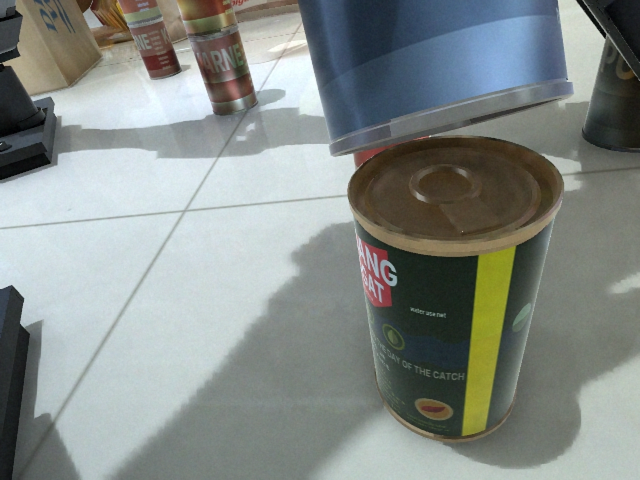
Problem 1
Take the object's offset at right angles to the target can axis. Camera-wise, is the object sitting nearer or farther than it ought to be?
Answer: nearer

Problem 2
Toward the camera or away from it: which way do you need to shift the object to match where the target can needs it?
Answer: Away

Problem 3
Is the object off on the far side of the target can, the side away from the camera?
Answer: No

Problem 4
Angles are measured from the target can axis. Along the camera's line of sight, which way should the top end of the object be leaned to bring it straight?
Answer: Toward the camera

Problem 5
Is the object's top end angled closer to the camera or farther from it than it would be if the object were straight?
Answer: It's angled farther from the camera.

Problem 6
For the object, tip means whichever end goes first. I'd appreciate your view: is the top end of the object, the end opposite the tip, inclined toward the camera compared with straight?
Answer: No

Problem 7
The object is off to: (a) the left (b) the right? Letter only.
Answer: a

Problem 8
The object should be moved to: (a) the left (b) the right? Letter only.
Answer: b

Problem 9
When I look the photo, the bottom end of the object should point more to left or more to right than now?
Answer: left
